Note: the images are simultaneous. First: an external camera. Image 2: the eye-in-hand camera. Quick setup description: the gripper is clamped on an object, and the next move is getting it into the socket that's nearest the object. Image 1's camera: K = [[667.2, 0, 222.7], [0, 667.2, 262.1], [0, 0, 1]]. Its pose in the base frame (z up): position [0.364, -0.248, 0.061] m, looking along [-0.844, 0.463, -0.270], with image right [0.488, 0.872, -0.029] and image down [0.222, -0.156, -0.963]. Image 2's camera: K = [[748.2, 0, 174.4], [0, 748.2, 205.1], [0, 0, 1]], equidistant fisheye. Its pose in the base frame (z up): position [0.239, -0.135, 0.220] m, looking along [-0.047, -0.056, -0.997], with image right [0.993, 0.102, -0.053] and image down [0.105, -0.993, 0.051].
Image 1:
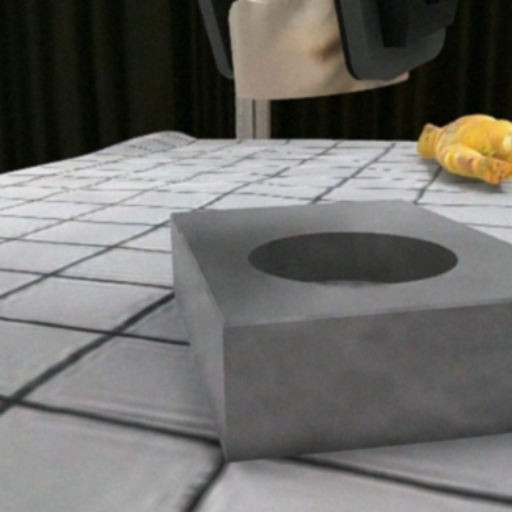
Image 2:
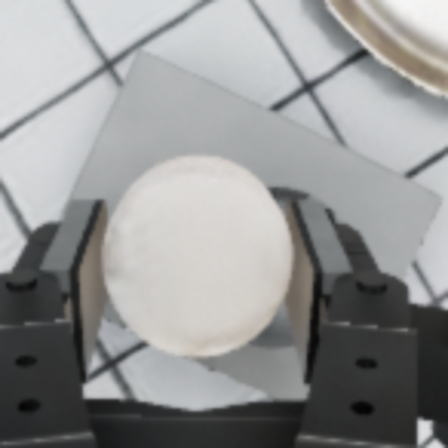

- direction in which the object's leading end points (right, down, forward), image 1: [0.12, 0.93, 0.35]
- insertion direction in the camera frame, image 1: [0.03, 0.96, 0.27]
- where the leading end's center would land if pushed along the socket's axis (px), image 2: [200, 231]
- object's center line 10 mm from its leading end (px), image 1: [317, 38]
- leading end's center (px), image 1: [320, 84]
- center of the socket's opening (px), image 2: [276, 269]

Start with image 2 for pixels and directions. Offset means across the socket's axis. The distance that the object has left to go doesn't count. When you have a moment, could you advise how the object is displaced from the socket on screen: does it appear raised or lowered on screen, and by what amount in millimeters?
Raised, 10.0 mm

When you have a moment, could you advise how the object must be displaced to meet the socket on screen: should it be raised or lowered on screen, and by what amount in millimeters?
Lowered, 10.0 mm

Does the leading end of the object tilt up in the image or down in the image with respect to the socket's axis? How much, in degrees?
up, 7°

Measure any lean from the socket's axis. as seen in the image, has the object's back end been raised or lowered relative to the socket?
it's been lowered.
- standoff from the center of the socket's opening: 34.2 mm
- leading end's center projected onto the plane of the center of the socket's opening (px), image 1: [319, 231]
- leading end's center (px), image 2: [197, 244]
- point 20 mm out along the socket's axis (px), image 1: [352, 159]
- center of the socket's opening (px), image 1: [350, 255]
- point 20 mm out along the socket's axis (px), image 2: [283, 280]
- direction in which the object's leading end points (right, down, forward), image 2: [0.03, -0.17, 0.98]

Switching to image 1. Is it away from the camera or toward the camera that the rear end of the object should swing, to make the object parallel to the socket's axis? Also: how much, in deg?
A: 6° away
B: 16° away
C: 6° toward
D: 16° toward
A

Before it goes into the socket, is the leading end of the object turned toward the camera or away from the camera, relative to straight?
away

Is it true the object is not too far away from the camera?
No

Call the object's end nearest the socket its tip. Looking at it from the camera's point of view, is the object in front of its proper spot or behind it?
behind
